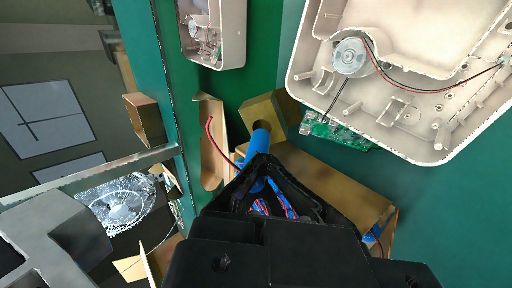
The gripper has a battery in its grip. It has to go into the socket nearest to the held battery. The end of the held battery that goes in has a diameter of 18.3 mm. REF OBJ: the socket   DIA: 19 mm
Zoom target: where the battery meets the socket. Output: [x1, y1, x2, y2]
[210, 70, 310, 170]
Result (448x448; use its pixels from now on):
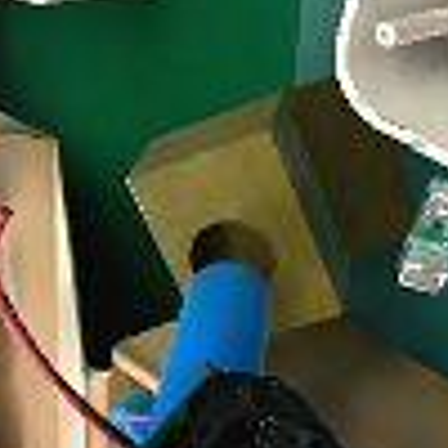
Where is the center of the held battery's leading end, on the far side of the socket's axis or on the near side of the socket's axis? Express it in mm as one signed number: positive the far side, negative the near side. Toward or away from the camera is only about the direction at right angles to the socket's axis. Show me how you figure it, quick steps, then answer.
Leading end at (228, 298), socket at (232, 260)
Gap along the axis ≈ 6.5 mm
Pushed straight in, it lands at (233, 283)
Its miss has a component of 21.8 px to the far side
Scale that way ≈ 3.98 px/mm
Offset = 21.8 / 3.98 = 5.5 mm
So: 5.5
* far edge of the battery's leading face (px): (217, 332)
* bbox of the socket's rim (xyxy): [189, 220, 275, 298]
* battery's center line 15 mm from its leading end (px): (221, 335)
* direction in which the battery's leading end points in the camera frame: [0.12, -0.53, 0.84]
